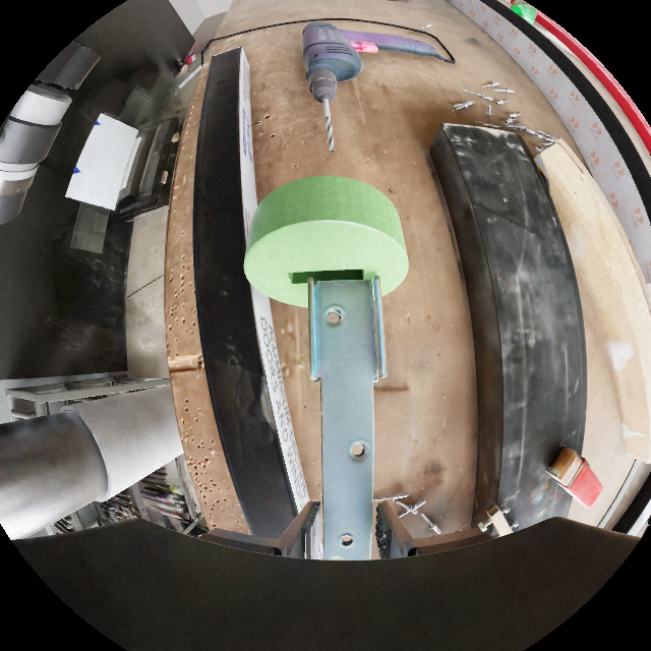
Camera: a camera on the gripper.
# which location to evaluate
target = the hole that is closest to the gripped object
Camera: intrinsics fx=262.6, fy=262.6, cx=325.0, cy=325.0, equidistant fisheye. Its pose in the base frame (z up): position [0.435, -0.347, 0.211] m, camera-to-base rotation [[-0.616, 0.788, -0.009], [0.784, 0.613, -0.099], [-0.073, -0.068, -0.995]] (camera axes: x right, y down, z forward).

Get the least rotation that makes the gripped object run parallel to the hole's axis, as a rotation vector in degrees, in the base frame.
[3, -3, 0]
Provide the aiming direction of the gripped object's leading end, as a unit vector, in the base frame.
[-0.75, -0.63, -0.19]
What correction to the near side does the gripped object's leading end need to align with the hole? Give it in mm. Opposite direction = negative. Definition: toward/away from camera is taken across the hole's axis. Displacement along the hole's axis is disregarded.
-1.0
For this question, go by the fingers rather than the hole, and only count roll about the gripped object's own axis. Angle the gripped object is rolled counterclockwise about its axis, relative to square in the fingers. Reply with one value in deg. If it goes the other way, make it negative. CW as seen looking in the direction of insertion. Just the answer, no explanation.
-1.4
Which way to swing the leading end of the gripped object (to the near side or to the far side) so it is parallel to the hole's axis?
far side
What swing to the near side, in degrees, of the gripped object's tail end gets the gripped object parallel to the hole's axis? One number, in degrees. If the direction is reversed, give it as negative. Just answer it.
4.5
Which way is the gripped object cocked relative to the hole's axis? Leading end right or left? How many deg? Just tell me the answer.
0.5° left
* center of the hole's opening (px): [326, 276]
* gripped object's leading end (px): [343, 278]
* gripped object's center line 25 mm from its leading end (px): [345, 321]
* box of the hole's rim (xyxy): [287, 268, 364, 284]
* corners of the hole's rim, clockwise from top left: [287, 272], [364, 268], [363, 280], [291, 284]
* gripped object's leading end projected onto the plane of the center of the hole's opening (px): [343, 275]
